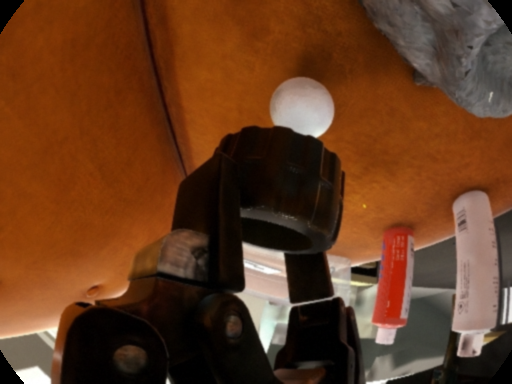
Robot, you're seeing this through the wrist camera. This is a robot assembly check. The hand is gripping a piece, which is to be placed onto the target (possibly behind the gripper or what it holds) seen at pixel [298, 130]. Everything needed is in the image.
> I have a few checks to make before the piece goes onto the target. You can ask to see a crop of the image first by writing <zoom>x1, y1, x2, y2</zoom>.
<zoom>190, 70, 390, 270</zoom>
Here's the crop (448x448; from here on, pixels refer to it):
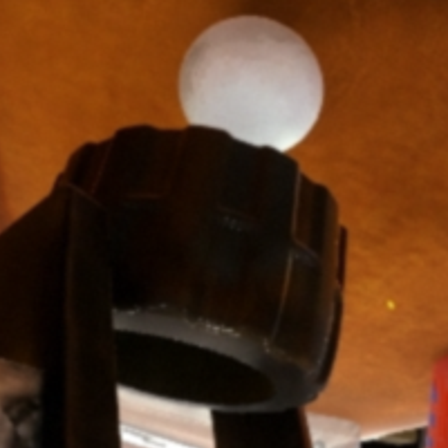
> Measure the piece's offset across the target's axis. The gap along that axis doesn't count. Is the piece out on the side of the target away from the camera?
Yes
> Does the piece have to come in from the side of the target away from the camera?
Yes
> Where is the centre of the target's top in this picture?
(242, 135)
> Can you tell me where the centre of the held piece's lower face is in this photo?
(197, 228)
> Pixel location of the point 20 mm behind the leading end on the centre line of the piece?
(177, 315)
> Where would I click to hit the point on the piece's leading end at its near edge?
(214, 123)
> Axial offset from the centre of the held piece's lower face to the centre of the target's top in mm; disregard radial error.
25 mm
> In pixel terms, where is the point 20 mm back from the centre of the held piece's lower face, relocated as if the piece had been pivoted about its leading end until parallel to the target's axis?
(177, 315)
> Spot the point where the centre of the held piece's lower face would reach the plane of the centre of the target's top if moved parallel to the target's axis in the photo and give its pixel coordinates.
(217, 142)
